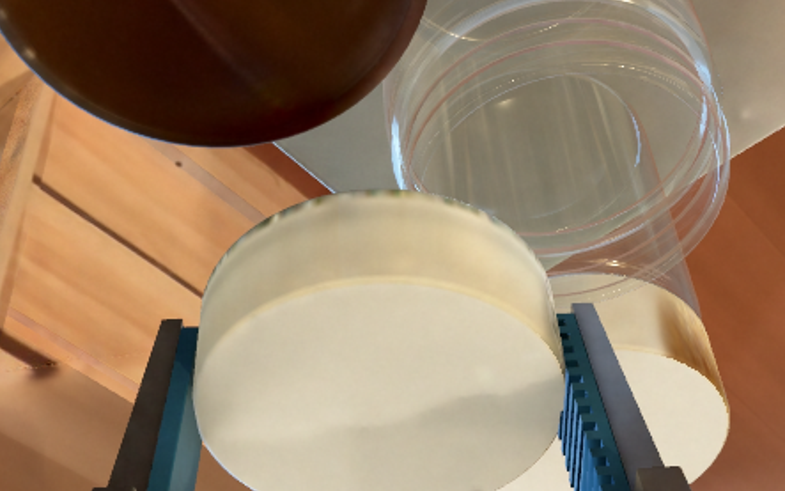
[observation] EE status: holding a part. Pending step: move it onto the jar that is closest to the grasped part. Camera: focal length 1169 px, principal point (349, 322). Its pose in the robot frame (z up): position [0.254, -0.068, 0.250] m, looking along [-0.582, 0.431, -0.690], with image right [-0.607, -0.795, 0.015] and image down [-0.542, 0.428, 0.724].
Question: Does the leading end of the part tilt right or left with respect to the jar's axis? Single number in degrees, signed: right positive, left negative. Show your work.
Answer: Leading end at (376, 323)
20 mm back along its center line: (380, 411)
If it were straight, that would be at (380, 411)
The difference has a component of 0.0 px right
At about 6.11 px/mm, that's 0.0 / 6.11 = 0.0 mm
Its rear end leans asin(0.0 / 20) = 0° that way
So: 0
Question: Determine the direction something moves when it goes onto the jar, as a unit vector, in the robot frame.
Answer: [0.00, 0.00, -1.00]
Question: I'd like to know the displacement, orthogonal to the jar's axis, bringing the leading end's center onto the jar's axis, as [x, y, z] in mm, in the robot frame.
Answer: [-8.0, -35.9, 0.0]
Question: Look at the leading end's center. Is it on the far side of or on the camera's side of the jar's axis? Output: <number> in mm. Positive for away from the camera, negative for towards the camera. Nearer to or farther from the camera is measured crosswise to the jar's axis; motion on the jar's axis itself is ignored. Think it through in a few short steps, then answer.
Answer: Leading end at (376, 323), jar at (567, 198)
Gap along the axis ≈ 14.6 mm
Pushed straight on, it lands at (374, 265)
Its miss has a component of 40.1 px away from the camera
Scale that way ≈ 4.14 px/mm
Offset = 40.1 / 4.14 = 9.7 mm
So: +9.7
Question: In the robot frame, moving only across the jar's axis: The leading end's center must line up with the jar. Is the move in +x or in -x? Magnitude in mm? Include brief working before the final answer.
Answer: Move right ≈ 35.5 mm, along [-0.47, -0.88, 0.00]
Move away from the camera ≈ -9.7 mm, along [-0.88, 0.47, 0.00]
x: 35.5 × -0.47 + -9.7 × -0.88 = -8.1 mm
So: -x, 8.1 mm
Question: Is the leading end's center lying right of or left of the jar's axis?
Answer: Left
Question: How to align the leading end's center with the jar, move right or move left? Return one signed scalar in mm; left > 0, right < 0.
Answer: -35.5
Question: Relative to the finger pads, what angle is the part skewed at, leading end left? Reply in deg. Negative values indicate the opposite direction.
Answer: 0
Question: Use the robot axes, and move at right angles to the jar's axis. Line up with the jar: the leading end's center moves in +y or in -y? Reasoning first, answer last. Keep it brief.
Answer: Move right ≈ 35.5 mm, along [-0.47, -0.88, 0.00]
Move away from the camera ≈ -9.7 mm, along [-0.88, 0.47, 0.00]
y: 35.5 × -0.88 + -9.7 × 0.47 = -35.8 mm
So: -y
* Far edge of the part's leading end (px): (400, 430)
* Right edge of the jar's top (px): (731, 176)
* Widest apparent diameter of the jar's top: 327 px
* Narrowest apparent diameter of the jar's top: 240 px
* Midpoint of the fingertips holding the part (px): (378, 355)
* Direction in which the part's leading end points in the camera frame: [-0.02, -0.72, 0.69]
